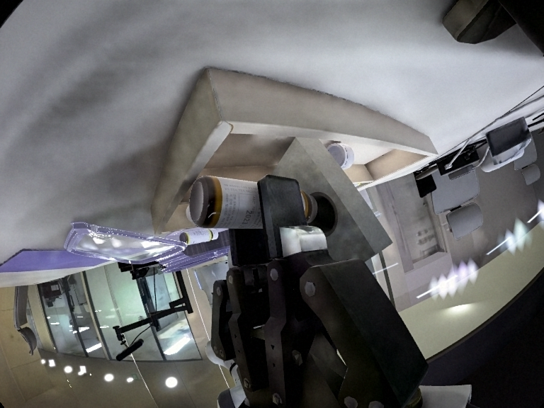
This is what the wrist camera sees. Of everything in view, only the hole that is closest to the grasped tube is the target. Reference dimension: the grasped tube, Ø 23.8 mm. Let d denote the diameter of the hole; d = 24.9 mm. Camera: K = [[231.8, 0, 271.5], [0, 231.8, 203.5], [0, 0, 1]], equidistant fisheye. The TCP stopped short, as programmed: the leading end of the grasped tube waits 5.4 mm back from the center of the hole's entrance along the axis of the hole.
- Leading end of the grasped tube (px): (306, 208)
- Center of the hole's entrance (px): (319, 214)
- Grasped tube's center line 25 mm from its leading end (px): (275, 206)
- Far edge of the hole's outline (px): (305, 217)
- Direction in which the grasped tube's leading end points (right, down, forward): [0.78, 0.06, 0.62]
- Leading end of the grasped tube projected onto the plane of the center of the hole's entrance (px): (312, 207)
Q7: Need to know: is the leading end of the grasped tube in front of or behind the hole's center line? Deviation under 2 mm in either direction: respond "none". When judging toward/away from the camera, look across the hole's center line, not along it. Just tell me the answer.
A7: Behind
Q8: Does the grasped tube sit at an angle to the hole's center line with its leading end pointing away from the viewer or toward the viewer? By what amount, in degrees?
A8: Away, 2°
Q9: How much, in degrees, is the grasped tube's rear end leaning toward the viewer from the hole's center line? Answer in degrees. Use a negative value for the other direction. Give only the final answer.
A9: 2
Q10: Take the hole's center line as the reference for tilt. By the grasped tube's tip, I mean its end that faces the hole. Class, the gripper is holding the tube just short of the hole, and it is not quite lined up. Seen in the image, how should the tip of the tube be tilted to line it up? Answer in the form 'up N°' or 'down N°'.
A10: up 11°
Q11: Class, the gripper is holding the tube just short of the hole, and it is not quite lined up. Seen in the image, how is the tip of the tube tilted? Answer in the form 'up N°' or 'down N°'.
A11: down 11°
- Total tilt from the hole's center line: 11°
